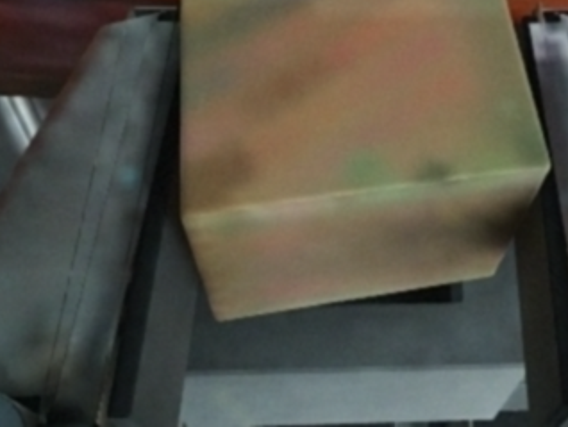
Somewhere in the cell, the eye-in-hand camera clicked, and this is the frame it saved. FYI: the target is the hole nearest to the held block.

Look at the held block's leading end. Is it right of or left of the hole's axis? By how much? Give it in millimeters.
1 mm left
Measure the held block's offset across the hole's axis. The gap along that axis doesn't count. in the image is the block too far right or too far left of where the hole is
too far left
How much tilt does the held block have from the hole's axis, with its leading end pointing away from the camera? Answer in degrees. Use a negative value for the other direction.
1
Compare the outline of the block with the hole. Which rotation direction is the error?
Counterclockwise
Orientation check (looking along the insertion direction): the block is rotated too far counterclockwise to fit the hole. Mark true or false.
True
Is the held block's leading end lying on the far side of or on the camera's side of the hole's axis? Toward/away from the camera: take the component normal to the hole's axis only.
Camera's side
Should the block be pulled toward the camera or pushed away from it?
pushed
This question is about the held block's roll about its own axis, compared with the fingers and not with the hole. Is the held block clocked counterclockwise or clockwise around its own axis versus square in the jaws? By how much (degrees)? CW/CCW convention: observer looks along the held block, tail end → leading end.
9 degrees counterclockwise
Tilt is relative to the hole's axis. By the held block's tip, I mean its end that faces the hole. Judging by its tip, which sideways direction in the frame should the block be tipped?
Right
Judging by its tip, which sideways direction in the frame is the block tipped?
Left
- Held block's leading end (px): (343, 165)
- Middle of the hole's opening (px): (349, 188)
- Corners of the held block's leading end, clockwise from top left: (209, 66), (444, 41), (494, 276), (214, 323)
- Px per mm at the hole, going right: 6.9
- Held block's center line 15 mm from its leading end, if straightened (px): (343, 105)
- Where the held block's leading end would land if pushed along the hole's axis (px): (343, 244)
